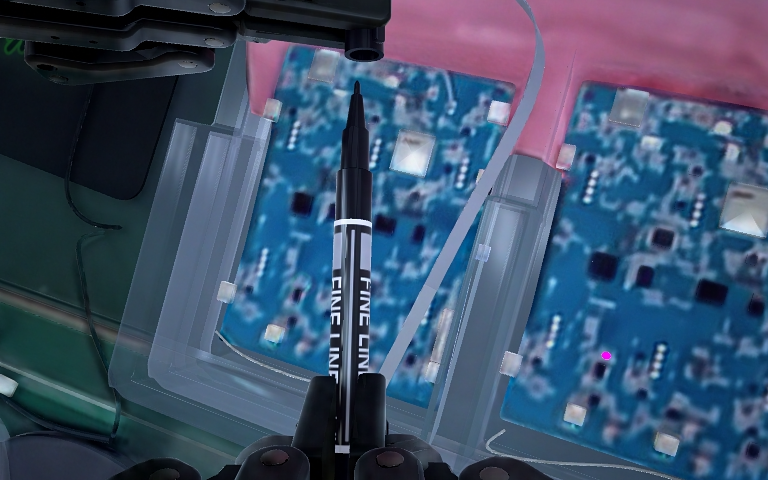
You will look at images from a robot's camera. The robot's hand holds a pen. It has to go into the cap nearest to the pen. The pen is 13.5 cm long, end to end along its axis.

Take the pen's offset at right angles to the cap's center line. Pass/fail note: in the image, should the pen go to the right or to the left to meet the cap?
To the right

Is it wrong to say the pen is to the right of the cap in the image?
Yes

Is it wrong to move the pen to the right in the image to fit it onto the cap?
No

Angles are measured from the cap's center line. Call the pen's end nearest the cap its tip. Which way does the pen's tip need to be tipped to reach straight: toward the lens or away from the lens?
Toward the lens, by 6°.

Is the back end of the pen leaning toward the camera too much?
Yes
